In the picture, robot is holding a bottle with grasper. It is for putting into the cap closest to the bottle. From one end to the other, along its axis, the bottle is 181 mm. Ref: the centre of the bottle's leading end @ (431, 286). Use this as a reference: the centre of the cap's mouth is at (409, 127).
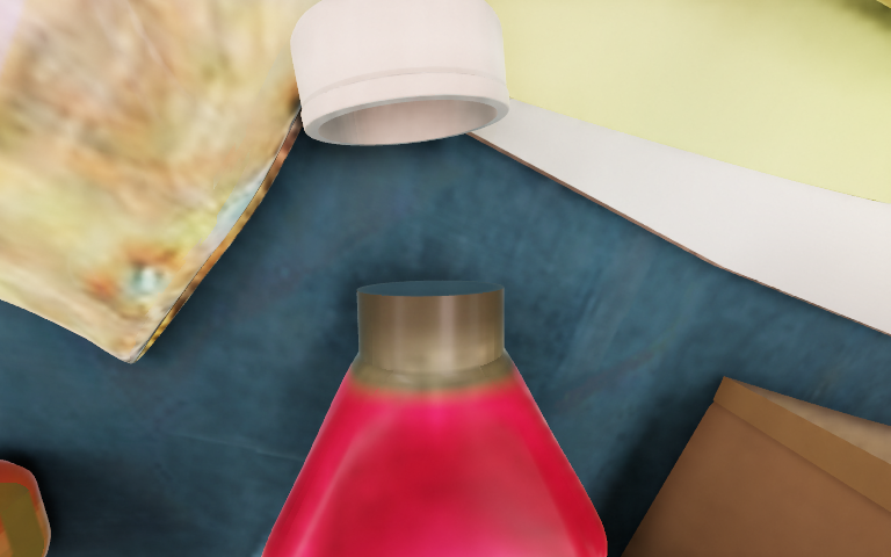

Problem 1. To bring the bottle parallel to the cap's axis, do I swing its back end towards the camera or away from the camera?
Away

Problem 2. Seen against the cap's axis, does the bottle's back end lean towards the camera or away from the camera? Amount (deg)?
Towards, 10°

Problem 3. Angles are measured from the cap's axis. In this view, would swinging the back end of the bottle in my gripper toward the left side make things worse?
Yes

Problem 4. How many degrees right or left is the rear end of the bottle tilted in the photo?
7° left.

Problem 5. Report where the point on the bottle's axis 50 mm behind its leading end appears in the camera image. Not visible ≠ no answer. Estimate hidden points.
(434, 480)

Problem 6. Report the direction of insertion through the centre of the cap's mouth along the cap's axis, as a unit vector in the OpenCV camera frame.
[-0.12, -0.96, -0.26]

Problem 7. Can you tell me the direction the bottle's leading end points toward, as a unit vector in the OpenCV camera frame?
[-0.01, -1.00, -0.08]

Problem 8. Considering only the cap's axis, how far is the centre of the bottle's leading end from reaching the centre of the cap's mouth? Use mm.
35.9 mm

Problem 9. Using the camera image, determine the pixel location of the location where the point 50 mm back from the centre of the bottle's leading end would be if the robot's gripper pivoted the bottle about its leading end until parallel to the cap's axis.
(453, 453)

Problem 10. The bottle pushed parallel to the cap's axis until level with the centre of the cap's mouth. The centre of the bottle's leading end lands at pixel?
(409, 127)

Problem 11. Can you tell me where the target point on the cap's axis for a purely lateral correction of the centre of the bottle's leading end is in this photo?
(431, 286)

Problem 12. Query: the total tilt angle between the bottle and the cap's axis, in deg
12°

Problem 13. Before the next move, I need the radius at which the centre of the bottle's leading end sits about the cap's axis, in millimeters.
0.3 mm
